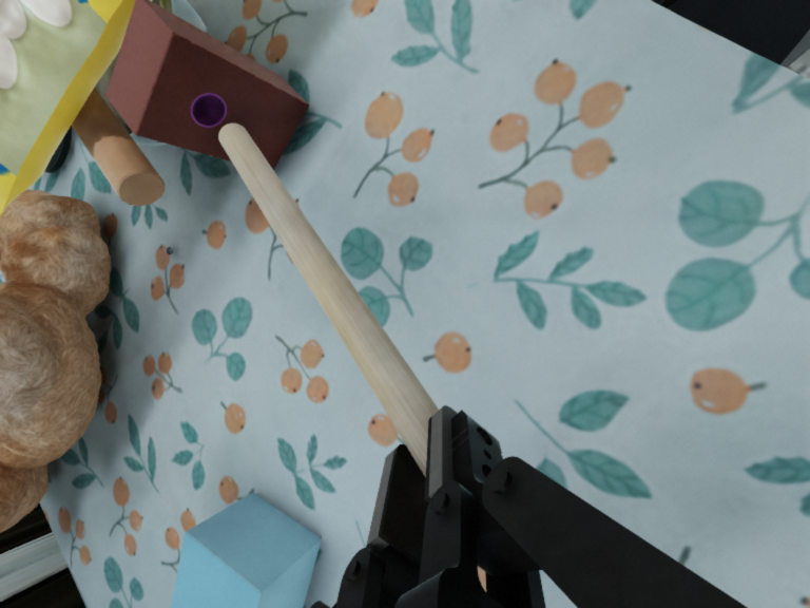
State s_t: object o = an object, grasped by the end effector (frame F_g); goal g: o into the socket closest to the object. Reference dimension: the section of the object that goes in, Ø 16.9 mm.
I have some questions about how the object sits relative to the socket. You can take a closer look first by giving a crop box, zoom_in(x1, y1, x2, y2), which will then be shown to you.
zoom_in(130, 50, 280, 200)
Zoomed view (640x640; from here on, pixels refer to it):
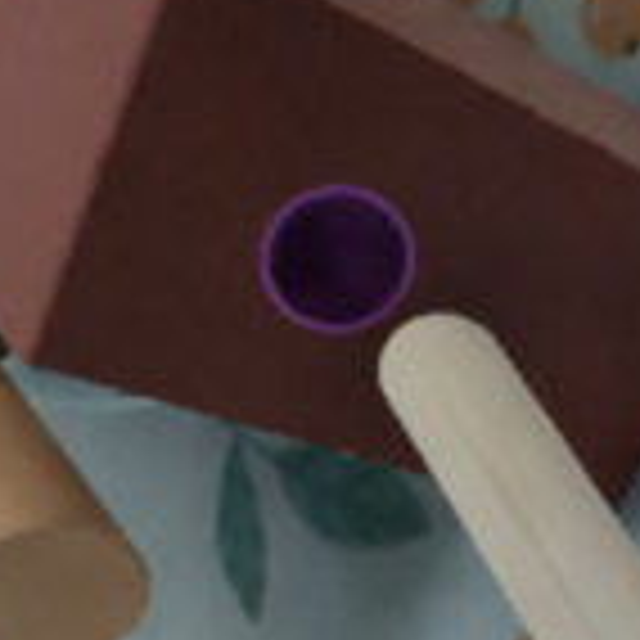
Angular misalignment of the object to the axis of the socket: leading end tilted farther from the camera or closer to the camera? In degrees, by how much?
farther, 9.4°
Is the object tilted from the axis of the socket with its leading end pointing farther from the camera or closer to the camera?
farther
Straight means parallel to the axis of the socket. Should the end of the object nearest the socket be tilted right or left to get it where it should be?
left
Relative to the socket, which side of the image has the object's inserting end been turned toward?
Right
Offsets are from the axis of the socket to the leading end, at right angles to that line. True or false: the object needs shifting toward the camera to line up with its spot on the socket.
True
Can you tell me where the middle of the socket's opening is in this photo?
[339, 261]
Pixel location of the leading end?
[442, 370]
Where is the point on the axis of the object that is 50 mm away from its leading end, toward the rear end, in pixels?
[577, 577]
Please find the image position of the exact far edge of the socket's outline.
[381, 309]
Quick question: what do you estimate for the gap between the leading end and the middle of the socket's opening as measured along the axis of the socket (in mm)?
19.1 mm
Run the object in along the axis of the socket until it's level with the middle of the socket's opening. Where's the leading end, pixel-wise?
[373, 291]
